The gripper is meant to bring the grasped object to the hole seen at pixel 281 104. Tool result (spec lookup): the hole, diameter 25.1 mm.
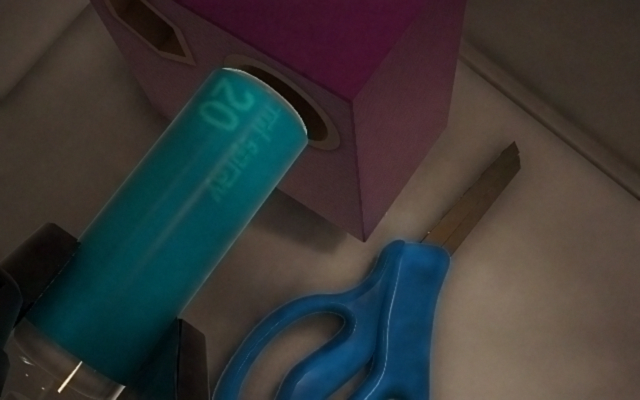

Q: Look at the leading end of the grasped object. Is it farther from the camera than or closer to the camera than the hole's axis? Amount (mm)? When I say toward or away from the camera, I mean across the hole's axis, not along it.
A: closer, 15.4 mm

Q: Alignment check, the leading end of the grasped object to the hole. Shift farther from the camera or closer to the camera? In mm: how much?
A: farther, 15.4 mm

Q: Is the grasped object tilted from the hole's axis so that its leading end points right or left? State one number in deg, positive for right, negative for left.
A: -0.4

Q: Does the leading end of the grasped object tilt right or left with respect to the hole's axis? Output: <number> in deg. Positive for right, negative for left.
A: -0.4
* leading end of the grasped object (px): (265, 101)
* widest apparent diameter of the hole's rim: 114 px
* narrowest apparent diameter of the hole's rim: 36 px
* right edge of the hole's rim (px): (325, 139)
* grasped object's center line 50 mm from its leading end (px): (106, 306)
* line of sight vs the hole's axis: 71.8°
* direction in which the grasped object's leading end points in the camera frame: [0.57, -0.79, 0.23]
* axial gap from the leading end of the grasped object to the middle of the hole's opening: 6.6 mm
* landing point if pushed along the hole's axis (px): (285, 76)
